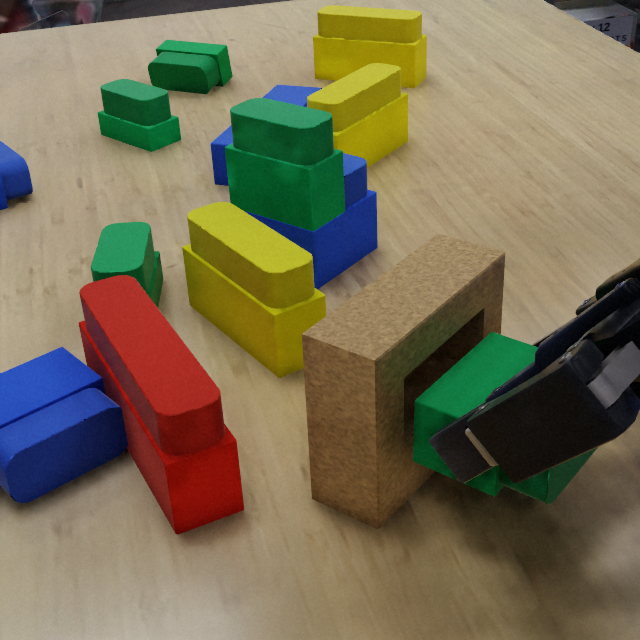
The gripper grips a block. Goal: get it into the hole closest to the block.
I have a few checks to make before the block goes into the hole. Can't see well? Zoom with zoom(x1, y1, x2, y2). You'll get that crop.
zoom(330, 240, 590, 500)
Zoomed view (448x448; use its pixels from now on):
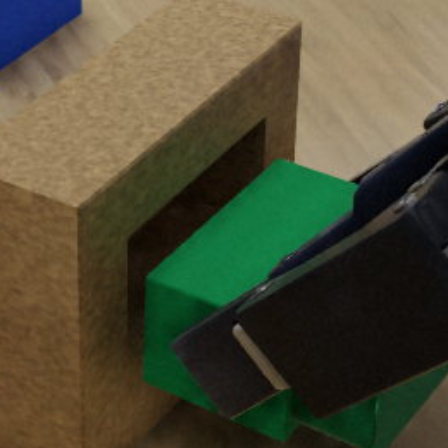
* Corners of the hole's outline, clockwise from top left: [127, 237], [266, 115], [261, 223], [127, 352]
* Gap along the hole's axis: 5 mm
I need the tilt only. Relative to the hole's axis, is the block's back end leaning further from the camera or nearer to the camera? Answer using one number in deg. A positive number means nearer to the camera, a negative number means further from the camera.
0
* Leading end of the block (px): [213, 266]
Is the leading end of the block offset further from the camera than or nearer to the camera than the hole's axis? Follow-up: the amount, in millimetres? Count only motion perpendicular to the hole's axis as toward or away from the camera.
Further, 3 mm
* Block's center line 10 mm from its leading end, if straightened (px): [248, 279]
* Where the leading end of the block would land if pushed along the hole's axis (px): [194, 259]
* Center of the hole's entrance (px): [199, 230]
